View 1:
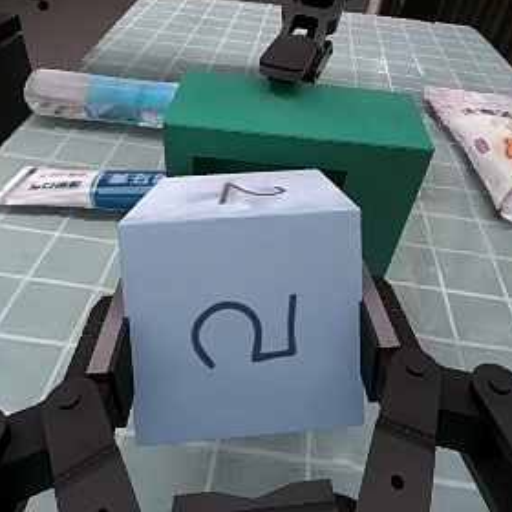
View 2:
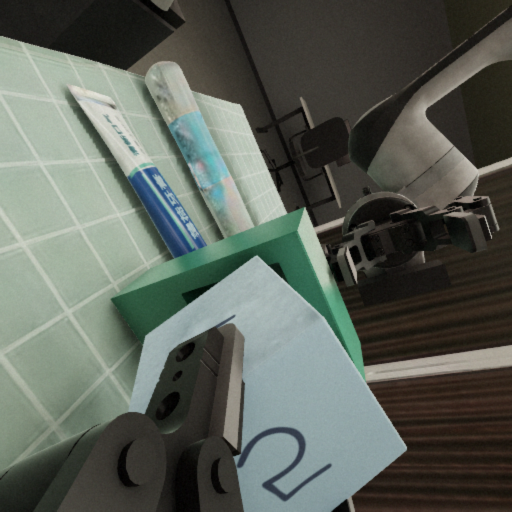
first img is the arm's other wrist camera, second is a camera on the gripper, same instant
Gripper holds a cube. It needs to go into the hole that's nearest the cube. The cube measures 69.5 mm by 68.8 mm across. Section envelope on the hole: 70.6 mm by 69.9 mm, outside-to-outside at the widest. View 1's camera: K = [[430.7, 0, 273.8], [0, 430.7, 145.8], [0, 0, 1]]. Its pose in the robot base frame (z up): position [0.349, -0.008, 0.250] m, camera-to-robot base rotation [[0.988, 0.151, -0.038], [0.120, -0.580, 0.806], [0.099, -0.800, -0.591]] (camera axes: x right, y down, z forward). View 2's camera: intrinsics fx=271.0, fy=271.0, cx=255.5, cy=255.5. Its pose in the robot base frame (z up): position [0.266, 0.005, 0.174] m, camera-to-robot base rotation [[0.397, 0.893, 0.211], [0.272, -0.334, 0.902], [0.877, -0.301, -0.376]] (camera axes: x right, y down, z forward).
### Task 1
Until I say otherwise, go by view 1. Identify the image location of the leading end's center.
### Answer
(245, 247)
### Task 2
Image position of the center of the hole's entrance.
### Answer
(264, 217)
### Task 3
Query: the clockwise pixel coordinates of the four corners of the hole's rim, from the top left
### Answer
(192, 155), (347, 171), (322, 268), (194, 256)
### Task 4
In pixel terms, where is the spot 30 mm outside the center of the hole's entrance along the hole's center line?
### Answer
(260, 266)
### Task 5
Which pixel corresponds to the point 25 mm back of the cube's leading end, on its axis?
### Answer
(245, 269)
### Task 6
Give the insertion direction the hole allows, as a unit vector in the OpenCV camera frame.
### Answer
[0.04, -0.59, 0.81]
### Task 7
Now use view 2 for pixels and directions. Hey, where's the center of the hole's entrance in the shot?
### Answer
(250, 325)
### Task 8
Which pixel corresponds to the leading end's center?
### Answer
(239, 339)
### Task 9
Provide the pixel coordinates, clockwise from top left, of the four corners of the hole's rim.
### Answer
(180, 293), (278, 261), (323, 358), (229, 374)
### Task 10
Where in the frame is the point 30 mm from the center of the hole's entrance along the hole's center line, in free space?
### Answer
(236, 360)
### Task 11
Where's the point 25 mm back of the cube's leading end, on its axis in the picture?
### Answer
(250, 368)
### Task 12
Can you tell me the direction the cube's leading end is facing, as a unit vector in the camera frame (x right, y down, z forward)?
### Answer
[-0.26, -0.25, 0.93]
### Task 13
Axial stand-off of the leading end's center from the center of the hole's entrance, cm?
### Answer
2.31 cm
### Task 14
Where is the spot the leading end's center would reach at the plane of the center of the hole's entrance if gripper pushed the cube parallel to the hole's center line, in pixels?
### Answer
(250, 314)
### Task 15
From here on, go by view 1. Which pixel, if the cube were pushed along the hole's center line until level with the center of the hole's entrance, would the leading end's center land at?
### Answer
(249, 211)
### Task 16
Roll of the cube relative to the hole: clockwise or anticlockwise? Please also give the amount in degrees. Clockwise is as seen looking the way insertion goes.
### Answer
7.3° anticlockwise
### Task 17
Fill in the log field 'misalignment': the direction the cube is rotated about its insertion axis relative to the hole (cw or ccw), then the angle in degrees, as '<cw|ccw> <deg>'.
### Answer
ccw 7.3
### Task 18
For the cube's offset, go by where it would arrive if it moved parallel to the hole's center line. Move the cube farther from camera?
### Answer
Yes
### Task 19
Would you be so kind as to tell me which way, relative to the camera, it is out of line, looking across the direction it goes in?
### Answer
Toward the camera
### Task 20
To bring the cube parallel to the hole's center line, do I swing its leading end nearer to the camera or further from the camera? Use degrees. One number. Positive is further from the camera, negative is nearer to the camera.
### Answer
-30.4
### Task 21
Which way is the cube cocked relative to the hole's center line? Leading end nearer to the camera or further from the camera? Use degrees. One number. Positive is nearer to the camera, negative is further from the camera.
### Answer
-30.4
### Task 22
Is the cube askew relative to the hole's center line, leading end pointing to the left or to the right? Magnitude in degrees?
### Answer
3.5° left
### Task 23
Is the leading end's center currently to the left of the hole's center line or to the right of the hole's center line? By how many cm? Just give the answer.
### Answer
0.76 cm left
